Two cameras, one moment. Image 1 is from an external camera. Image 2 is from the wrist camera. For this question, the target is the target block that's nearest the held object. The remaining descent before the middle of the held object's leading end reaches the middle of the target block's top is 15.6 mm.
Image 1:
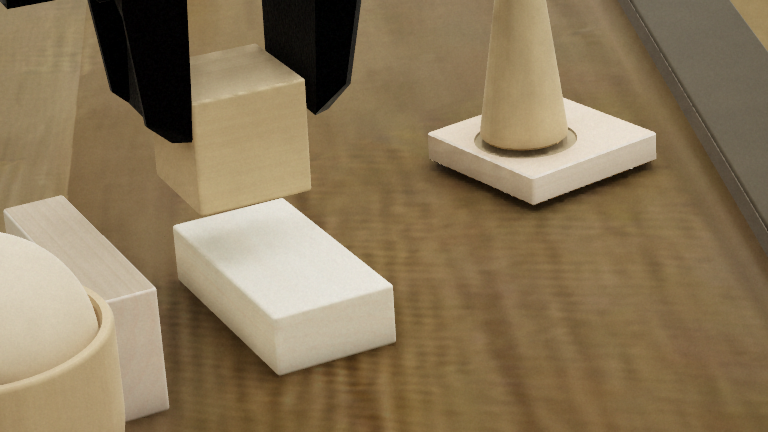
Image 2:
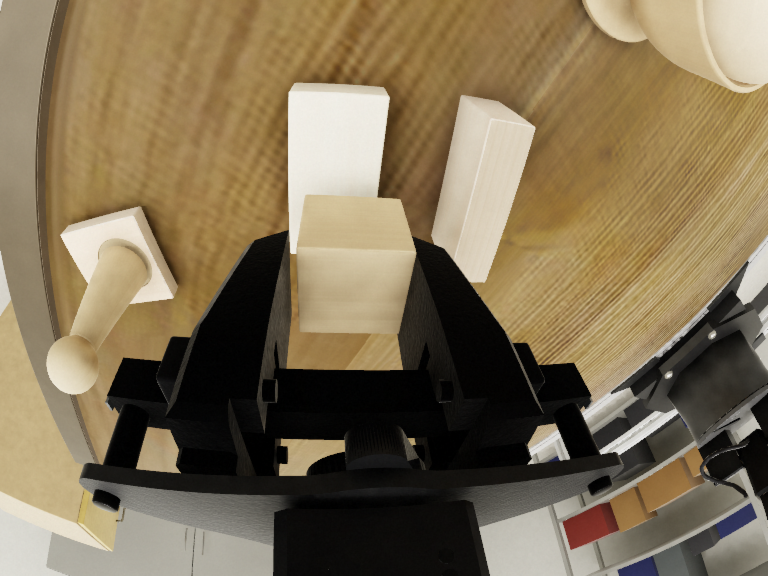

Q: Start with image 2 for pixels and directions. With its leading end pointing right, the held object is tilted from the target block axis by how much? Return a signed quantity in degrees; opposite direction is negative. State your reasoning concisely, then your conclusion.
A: Leading end at (349, 235)
20 mm back along its center line: (352, 276)
If it were straight, that would be at (352, 277)
The difference has a component of 0.4 px left
At about 3.75 px/mm, that's 0.4 / 3.75 = 0.1 mm
Its back end leans asin(0.1 / 20) = 0° that way
Answer: 0

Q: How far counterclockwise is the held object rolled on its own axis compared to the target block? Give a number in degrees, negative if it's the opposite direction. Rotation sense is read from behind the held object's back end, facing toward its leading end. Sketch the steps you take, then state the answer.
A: Across its leading end, its midline runs from (304, 234) to (394, 237)
Matched to the target block, that would run from (304, 234) to (394, 237)
So it's rolled about 0°
Answer: 0

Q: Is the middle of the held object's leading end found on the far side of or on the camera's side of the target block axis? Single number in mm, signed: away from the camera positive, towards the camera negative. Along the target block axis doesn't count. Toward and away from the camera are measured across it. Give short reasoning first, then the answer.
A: Image 2: leading end at (349, 235), target block at (333, 182)
Image 1: leading end at (233, 183), target block at (278, 253)
Let g be the gap along the axis, d the offset away from image 2's camera, and s the offset to the right in image 2
s ≈ 4.7 mm
In image 2 it looks 16.4 mm out along the axis: 0.43 g + 0.9 d - 0.04 s = 16.4
In image 1 it looks 17.4 mm out along the axis: 0.91 g + 0.37 d - 0.19 s = 17.4
Solving: g = 15.6 mm, d = 11.0 mm
Answer: 11.0
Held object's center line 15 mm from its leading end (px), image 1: (228, 124)
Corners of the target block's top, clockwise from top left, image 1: (170, 224), (283, 196), (394, 284), (273, 317)
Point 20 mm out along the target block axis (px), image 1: (272, 175)
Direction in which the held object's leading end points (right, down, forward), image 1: [0.04, 0.91, 0.42]
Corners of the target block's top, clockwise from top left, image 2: (287, 91), (390, 96), (370, 256), (289, 255)
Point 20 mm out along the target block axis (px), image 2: (333, 212)
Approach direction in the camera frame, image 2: [-0.11, -0.66, 0.74]
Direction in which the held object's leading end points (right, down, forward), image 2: [-0.10, -0.65, 0.75]
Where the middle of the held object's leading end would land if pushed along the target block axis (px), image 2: (348, 210)
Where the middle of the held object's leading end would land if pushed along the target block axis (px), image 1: (238, 243)

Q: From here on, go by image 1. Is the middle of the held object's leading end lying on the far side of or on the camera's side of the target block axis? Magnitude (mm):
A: 7.7 mm to the far side

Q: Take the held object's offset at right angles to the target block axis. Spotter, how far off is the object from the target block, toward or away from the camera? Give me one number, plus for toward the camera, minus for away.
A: -7.7 mm
